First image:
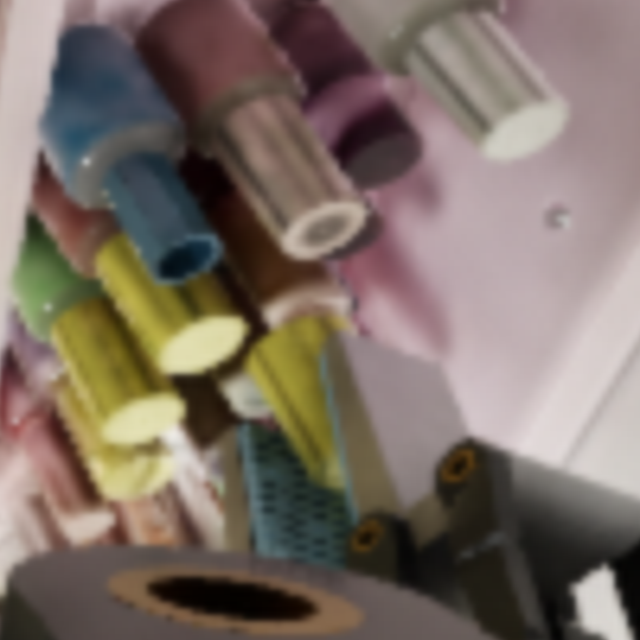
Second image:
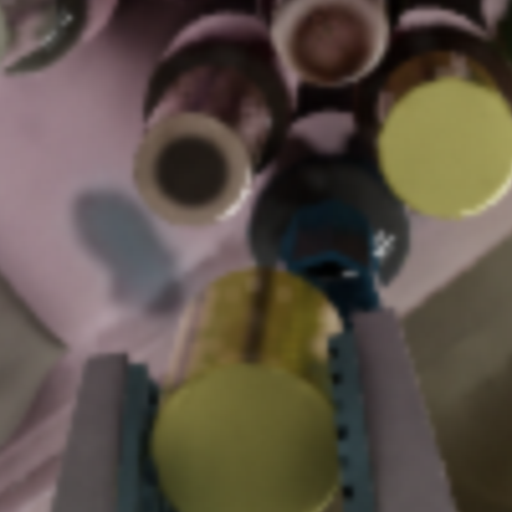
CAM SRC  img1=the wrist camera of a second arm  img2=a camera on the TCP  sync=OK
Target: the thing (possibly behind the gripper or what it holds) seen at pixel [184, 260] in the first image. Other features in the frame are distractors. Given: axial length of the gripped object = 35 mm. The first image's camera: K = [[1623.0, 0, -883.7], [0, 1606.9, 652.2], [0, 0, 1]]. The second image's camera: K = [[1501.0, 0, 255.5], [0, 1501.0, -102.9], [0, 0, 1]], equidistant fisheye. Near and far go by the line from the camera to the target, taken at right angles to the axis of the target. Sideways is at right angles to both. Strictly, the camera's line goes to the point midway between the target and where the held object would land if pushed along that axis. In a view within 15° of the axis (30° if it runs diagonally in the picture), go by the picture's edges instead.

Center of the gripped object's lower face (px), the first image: (297, 345)
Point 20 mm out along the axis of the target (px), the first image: (219, 316)
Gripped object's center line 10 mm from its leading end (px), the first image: (317, 377)
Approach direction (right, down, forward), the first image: [-0.02, -0.82, 0.58]
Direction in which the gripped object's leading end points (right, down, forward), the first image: [-0.03, -0.83, 0.56]
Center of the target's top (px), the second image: (327, 302)
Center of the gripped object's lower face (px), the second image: (260, 346)
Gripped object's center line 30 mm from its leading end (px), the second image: (250, 436)
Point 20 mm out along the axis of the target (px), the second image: (326, 347)
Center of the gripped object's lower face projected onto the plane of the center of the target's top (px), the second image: (272, 265)
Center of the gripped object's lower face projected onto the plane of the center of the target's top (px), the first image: (231, 242)

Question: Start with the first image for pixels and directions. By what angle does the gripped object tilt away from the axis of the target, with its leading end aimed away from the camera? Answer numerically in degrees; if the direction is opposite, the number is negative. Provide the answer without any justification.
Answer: -1.0

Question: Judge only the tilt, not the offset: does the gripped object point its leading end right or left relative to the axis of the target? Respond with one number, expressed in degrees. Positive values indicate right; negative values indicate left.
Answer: 0.5

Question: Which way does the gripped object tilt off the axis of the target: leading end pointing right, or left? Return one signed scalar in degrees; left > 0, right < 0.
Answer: -0.5

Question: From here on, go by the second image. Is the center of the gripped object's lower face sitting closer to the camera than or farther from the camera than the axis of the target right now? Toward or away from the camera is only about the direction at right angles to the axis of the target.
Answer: Closer

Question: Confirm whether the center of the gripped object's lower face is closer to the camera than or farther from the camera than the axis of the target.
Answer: Closer
